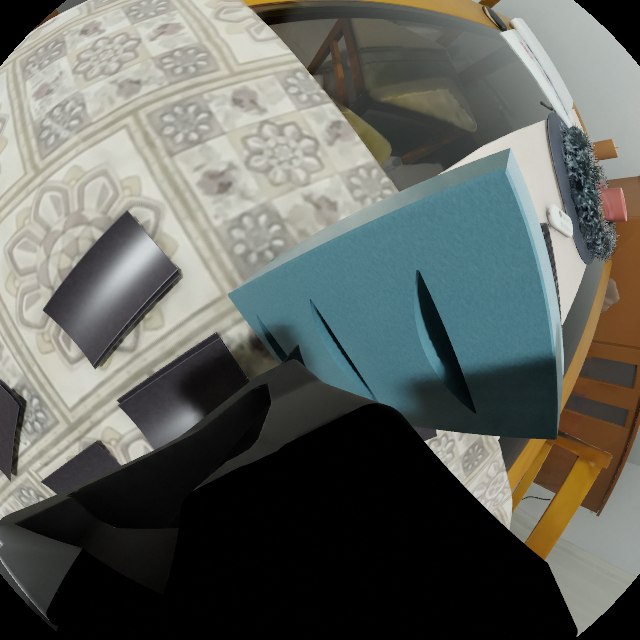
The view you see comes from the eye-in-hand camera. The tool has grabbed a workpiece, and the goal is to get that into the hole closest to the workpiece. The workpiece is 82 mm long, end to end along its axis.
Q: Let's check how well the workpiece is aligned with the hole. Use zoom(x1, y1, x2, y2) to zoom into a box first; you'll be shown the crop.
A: zoom(270, 250, 480, 460)
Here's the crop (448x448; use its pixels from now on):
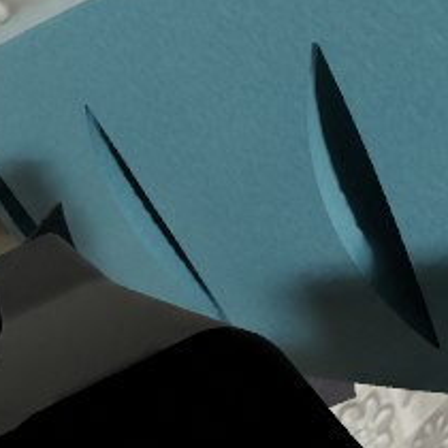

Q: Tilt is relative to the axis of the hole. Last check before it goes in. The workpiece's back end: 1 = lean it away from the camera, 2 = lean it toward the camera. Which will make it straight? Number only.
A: 1

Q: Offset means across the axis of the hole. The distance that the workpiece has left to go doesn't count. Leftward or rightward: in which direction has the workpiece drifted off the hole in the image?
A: Rightward

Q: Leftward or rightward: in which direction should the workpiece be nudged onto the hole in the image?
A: Leftward

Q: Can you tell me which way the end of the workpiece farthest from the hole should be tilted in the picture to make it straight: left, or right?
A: Left

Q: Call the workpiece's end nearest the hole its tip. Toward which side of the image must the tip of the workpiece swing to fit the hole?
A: Right

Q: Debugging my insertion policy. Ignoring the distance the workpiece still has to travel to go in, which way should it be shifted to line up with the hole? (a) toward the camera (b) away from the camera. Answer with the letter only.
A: a

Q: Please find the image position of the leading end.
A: [126, 313]

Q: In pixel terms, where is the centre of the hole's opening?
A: [150, 229]

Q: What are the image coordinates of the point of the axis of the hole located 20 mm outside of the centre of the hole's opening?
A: [82, 311]

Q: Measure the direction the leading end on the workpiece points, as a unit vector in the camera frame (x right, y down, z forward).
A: [0.48, -0.58, 0.66]

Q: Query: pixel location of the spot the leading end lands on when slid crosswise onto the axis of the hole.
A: [107, 281]

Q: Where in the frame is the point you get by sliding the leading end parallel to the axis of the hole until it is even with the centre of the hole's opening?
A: [166, 261]

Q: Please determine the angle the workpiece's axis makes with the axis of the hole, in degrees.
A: 9

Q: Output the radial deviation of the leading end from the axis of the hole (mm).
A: 8.1
